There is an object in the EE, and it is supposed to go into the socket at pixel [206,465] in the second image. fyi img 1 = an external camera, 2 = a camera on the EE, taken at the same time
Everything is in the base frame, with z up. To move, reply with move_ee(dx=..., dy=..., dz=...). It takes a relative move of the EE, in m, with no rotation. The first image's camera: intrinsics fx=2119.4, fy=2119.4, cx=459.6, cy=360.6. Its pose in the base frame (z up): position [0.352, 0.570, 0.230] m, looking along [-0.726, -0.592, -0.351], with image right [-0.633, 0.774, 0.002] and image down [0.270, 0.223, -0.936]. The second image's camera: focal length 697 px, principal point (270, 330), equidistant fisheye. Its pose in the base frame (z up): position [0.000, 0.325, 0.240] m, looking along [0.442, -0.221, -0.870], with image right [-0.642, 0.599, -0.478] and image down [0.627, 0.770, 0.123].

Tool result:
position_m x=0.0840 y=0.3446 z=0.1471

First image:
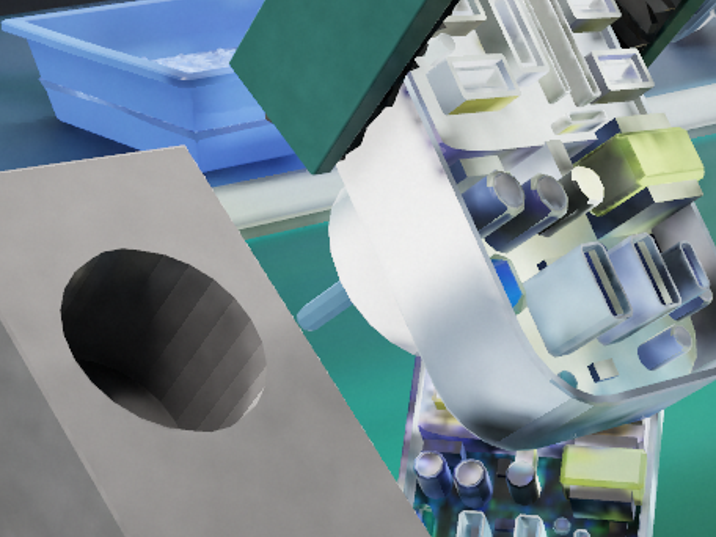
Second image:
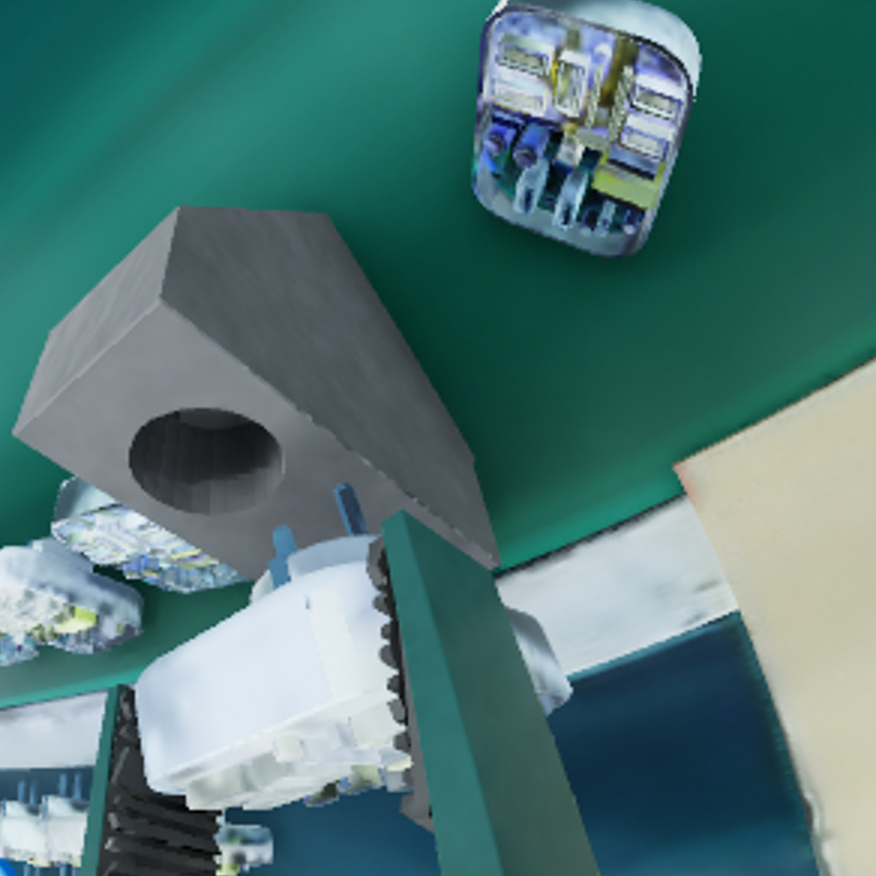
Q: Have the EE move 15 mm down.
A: move_ee(dx=0.0000, dy=0.0000, dz=-0.0150)
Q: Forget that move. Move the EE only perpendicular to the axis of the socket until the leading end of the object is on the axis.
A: move_ee(dx=0.0202, dy=-0.0121, dz=0.0101)
